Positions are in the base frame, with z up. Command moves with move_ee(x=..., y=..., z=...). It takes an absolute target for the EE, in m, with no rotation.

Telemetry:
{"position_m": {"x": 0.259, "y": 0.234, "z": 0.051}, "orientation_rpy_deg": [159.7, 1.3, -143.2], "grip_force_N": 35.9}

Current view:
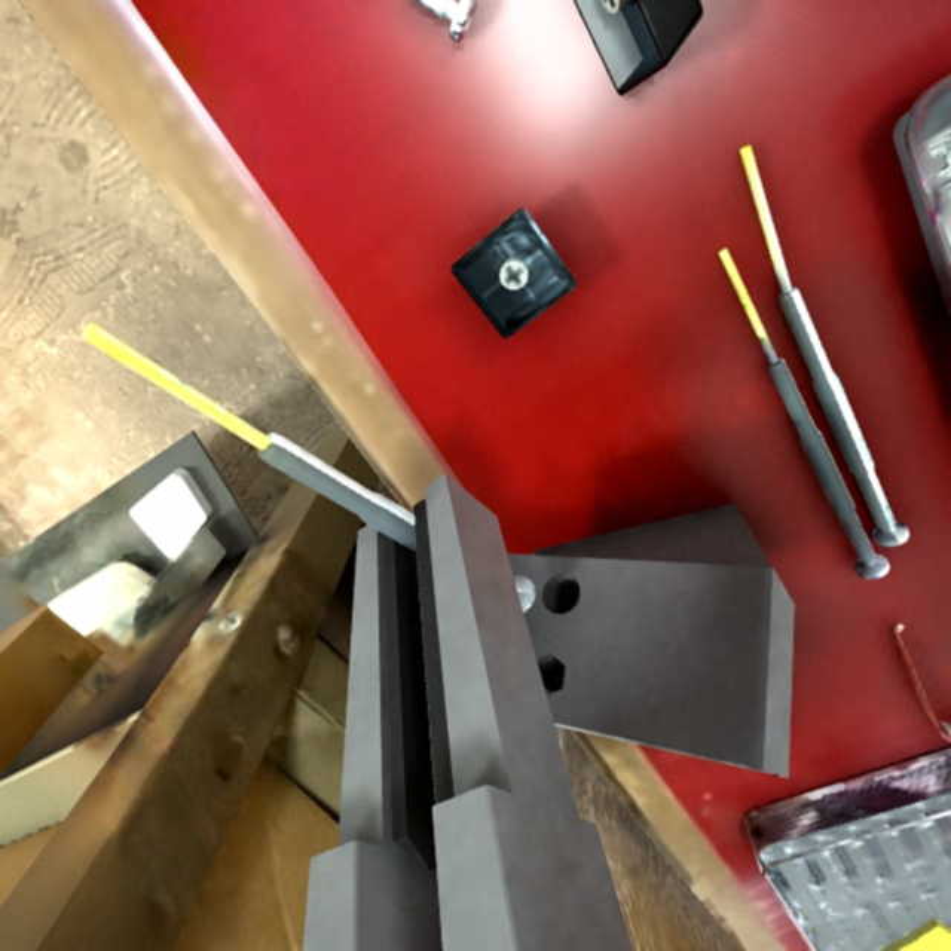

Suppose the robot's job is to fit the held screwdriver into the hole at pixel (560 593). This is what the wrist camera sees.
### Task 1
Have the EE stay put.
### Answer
move_ee(x=0.259, y=0.234, z=0.051)
